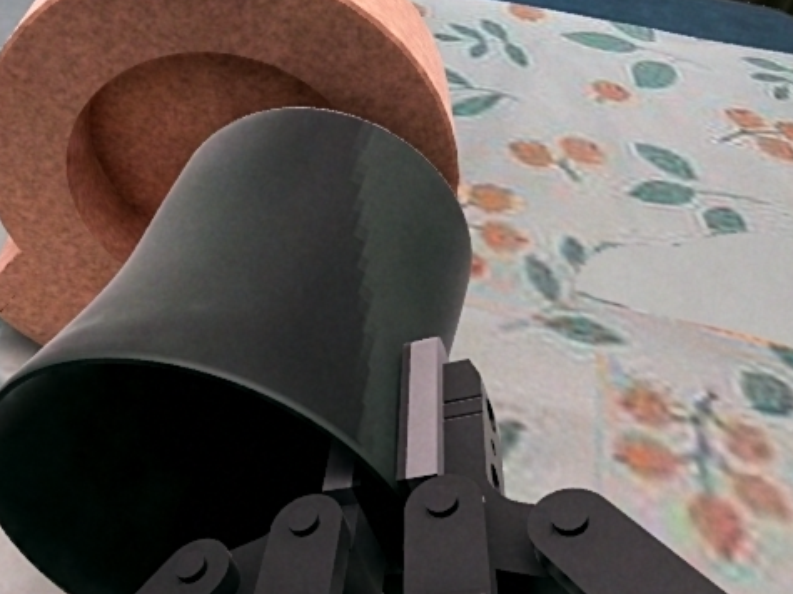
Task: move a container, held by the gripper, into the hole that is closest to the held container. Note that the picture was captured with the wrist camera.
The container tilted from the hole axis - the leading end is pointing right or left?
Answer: Right
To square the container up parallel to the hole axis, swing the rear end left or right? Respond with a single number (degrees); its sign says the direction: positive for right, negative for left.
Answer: 12
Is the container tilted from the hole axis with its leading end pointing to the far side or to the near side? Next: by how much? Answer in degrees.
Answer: Far side, 1°
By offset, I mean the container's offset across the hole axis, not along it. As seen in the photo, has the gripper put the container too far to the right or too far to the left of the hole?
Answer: It has put it too far to the right.
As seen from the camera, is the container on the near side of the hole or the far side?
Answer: far
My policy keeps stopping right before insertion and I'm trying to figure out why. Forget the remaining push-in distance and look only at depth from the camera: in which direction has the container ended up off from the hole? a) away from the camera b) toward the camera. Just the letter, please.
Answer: a
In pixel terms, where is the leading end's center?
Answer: (320, 240)
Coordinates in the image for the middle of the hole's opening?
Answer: (217, 189)
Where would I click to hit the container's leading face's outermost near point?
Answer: (346, 111)
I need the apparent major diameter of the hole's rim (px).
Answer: 306 px
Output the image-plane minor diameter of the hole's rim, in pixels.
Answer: 243 px
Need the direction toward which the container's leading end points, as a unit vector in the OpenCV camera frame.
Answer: [0.26, -0.57, 0.78]
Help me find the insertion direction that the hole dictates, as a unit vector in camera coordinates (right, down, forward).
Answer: [0.05, -0.63, 0.78]
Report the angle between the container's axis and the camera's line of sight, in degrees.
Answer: 39°
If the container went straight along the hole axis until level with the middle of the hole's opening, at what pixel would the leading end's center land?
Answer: (322, 209)
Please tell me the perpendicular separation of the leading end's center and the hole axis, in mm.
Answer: 30 mm
